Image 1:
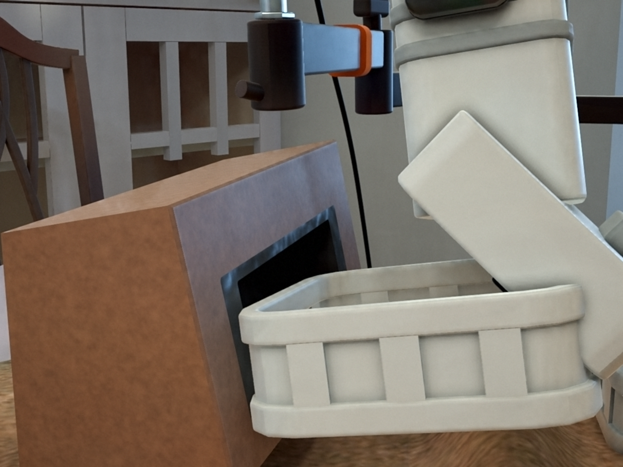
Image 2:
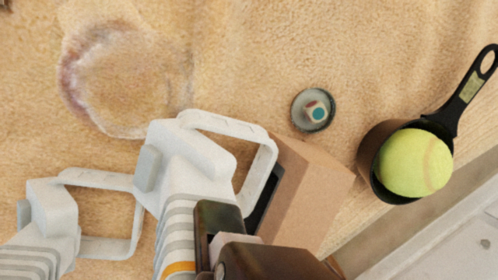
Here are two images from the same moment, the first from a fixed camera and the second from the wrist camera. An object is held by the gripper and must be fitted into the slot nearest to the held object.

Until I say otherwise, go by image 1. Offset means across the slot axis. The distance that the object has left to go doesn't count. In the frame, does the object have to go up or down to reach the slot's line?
It has to go up in the frame.

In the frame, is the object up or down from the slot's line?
It's down from the line in the frame.

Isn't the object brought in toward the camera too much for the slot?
Yes

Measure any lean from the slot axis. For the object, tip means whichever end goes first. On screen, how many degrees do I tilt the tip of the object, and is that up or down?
2°, down

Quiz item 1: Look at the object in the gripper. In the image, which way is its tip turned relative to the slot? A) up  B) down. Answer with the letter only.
A

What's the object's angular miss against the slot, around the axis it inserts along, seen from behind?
7 degrees clockwise

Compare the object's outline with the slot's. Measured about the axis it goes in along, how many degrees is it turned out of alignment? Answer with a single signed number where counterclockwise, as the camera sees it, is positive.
-7 degrees

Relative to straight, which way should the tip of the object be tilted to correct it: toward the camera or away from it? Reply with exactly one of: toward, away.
away

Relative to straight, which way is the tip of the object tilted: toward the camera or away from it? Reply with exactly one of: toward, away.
toward
